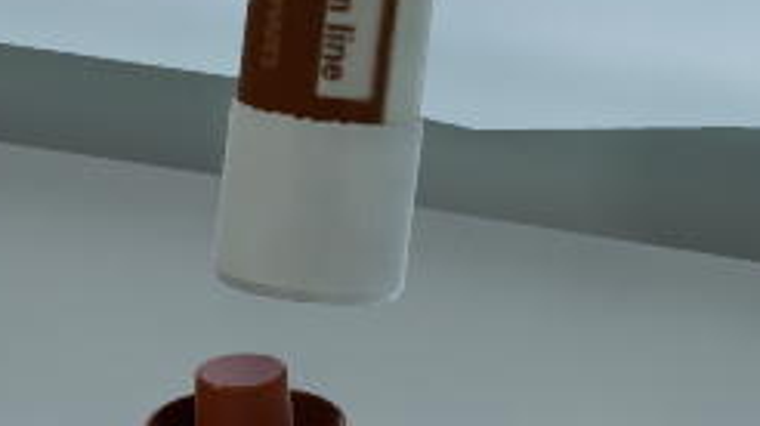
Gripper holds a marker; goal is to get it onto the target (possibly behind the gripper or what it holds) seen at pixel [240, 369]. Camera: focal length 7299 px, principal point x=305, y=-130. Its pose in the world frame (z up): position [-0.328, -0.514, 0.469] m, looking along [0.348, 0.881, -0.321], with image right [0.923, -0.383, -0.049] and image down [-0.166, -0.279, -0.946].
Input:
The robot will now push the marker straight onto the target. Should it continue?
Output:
No. Swing the marker's back end 9° left and 12° towards the camera, pivoting on its lower end. Shift the marker 6.4 mm left and 7.7 mm towards the camera. Then guide it straight on.
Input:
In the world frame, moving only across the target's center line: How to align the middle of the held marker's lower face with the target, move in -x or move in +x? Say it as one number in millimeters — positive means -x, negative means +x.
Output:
8.8
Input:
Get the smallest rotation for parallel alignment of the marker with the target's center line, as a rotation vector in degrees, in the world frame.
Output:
[7, -13, 0]
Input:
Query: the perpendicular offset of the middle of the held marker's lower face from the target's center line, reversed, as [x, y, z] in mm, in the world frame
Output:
[-8.8, -4.9, 0.0]
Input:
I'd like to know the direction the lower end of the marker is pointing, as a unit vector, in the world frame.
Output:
[-0.22, -0.12, -0.97]
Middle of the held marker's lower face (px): x=306, y=286
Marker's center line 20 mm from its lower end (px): x=330, y=72
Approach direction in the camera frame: [0.05, 0.95, 0.32]
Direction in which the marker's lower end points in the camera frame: [-0.11, 0.99, 0.12]
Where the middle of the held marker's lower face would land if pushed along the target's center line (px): x=309, y=333
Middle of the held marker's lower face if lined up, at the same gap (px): x=238, y=322
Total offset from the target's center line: 10.1 mm
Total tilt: 15°
